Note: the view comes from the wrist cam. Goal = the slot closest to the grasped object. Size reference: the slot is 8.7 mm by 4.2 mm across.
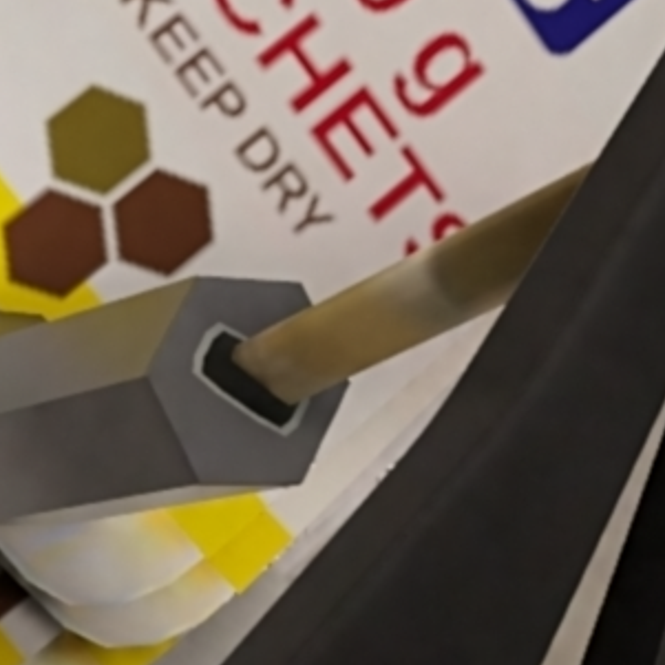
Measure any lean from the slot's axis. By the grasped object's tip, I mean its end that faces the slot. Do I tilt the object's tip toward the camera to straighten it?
No.
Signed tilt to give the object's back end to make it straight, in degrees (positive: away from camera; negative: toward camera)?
-2°
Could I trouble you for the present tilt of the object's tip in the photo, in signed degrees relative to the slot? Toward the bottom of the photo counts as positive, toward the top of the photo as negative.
+7°
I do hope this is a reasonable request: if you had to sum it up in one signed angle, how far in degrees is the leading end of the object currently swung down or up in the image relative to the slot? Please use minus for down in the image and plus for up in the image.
-7°
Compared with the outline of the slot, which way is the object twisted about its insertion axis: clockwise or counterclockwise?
It's twisted clockwise.
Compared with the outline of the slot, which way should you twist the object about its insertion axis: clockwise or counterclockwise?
Twist it counterclockwise.
